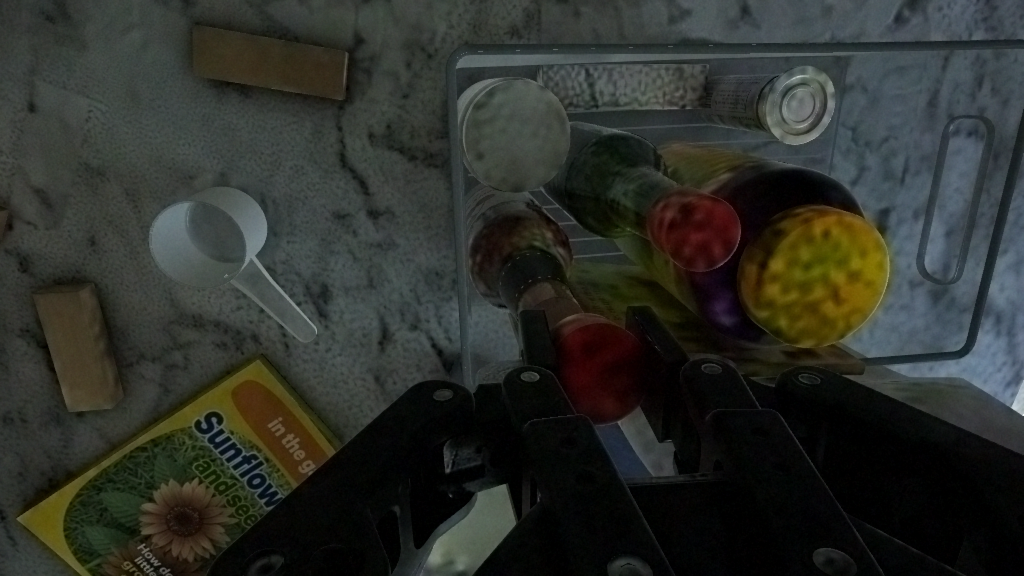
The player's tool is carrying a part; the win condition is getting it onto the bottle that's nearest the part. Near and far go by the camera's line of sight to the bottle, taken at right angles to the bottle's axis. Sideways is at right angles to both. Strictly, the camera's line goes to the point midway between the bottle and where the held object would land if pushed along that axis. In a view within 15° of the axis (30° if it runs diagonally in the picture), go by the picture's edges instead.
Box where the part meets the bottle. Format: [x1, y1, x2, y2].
[520, 240, 720, 440]
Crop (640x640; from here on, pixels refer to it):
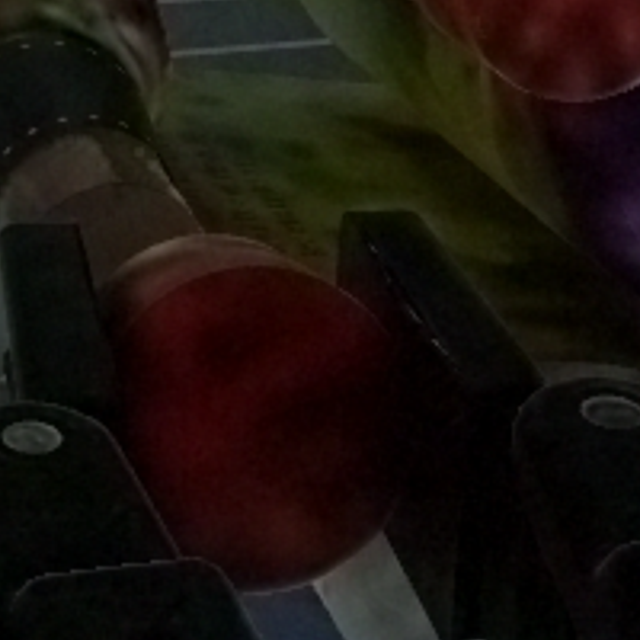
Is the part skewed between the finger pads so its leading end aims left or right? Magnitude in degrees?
0°
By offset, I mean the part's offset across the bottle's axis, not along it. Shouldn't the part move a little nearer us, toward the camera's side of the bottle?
No
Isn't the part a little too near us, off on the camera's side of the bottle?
Yes
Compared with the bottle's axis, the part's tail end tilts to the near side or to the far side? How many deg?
Near side, 16°
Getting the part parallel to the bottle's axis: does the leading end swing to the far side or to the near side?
Near side
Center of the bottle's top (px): [114, 278]
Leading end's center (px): [208, 380]
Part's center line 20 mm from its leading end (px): [257, 421]
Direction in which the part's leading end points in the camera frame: [-0.06, -0.04, 1.00]
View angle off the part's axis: 14°
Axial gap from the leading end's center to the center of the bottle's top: 34 mm
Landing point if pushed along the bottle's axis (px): [126, 239]
